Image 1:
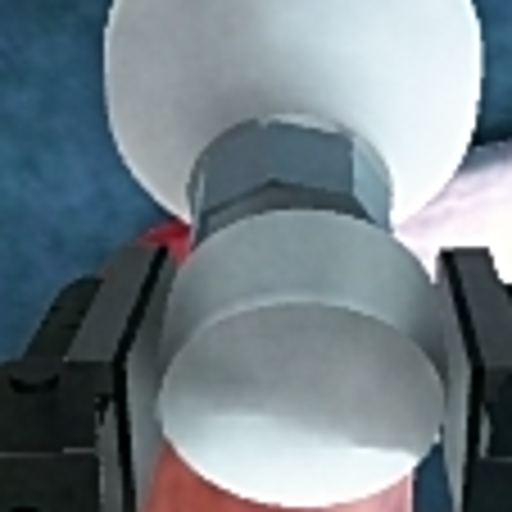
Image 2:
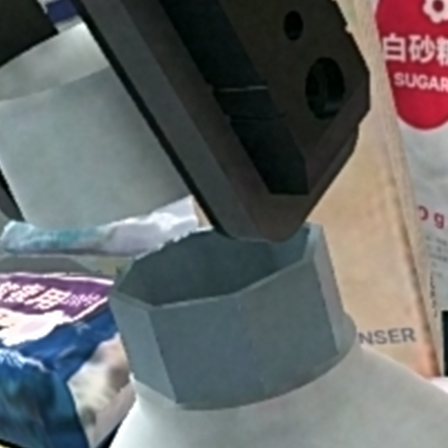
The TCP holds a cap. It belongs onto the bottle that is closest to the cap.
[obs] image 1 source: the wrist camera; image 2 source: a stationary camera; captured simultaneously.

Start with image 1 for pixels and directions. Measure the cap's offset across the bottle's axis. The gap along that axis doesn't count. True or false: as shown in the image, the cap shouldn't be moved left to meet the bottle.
False

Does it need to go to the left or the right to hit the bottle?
left

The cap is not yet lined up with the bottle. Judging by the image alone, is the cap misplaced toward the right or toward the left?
Toward the right

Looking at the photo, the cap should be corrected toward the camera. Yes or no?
No

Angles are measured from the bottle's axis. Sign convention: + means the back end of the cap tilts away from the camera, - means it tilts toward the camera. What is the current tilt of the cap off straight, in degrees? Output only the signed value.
-6
